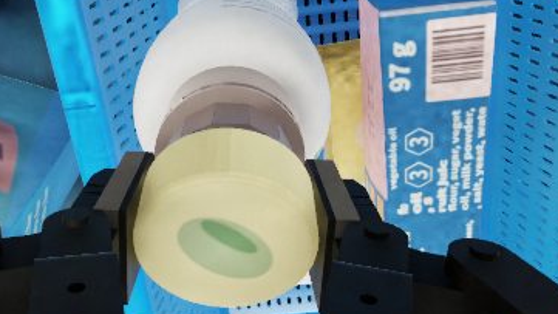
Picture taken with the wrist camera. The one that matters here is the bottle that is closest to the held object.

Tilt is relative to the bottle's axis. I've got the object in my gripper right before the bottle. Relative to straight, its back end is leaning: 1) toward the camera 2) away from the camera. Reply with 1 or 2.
2

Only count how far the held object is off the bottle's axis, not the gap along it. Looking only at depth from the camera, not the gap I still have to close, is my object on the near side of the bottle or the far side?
It's on the near side.

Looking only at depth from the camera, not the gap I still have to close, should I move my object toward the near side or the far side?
Toward the far side.

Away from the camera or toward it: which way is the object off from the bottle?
toward
